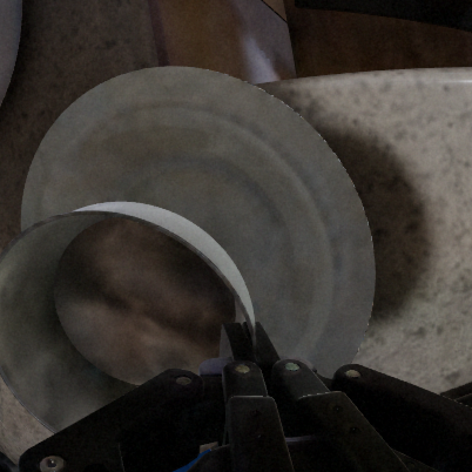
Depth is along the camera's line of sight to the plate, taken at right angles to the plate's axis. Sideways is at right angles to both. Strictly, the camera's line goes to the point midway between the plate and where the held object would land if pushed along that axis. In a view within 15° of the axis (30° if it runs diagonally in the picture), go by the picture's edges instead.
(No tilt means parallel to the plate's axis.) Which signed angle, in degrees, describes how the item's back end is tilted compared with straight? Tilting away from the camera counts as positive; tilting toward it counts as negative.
-10°
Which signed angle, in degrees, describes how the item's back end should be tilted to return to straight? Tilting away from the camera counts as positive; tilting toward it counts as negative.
+10°
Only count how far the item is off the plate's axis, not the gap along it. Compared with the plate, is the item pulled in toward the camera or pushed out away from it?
Pulled in
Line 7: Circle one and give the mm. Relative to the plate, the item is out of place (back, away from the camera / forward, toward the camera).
Forward, toward the camera, 18 mm
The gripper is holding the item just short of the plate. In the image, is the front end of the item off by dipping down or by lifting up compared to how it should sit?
up
